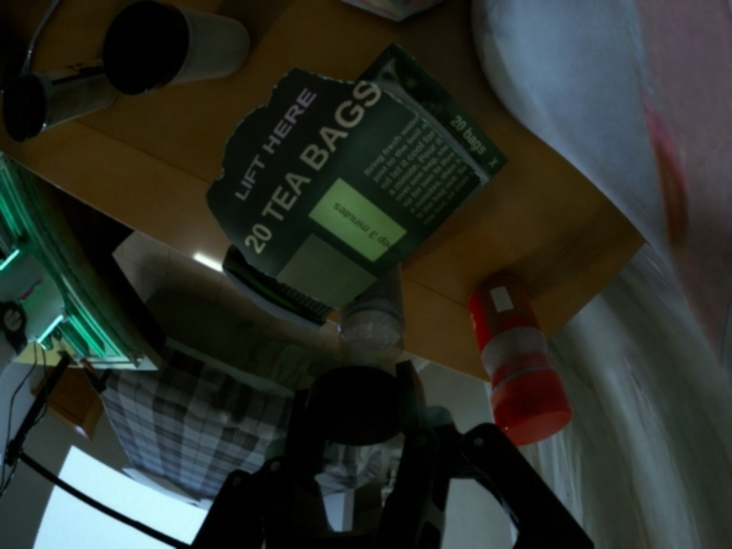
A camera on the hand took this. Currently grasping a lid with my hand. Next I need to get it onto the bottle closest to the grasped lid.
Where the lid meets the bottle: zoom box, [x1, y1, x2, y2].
[240, 230, 480, 470]
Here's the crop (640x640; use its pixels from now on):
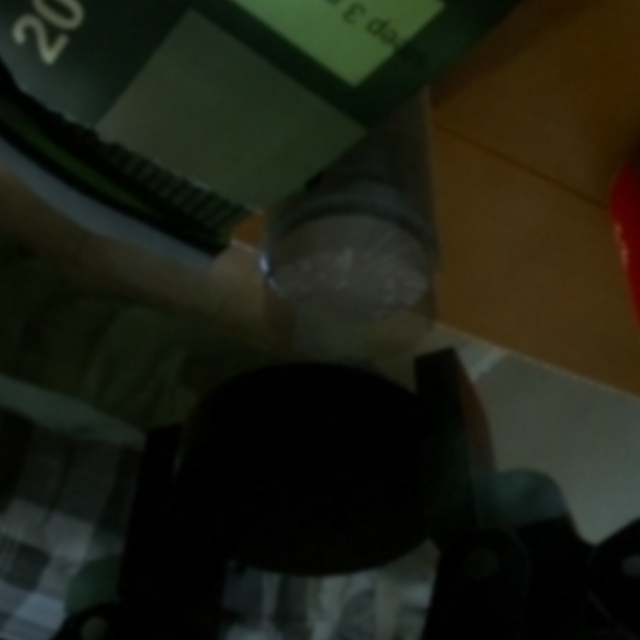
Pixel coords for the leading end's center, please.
(311, 453)
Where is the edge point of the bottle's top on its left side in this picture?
(270, 268)
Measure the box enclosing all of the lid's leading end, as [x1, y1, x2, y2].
[180, 362, 444, 525]
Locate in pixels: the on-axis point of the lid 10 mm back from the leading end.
(310, 499)
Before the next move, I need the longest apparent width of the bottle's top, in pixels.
159 px
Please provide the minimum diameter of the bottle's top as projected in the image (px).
109 px
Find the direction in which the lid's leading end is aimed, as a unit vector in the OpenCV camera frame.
[0.00, -0.47, 0.88]
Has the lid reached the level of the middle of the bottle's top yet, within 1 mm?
No
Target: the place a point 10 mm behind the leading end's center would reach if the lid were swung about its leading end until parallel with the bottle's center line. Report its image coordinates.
(308, 504)
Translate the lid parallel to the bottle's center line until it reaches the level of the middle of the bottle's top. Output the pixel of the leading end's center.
(327, 218)
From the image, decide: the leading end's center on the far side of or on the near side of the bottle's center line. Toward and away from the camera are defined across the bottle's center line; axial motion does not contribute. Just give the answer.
Near side
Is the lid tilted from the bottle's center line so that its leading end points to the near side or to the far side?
Far side
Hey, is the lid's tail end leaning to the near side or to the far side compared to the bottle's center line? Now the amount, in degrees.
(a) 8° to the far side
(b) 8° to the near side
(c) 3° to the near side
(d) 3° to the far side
b
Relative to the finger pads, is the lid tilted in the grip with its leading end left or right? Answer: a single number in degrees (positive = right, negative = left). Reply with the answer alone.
0
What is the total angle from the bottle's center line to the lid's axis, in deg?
8°
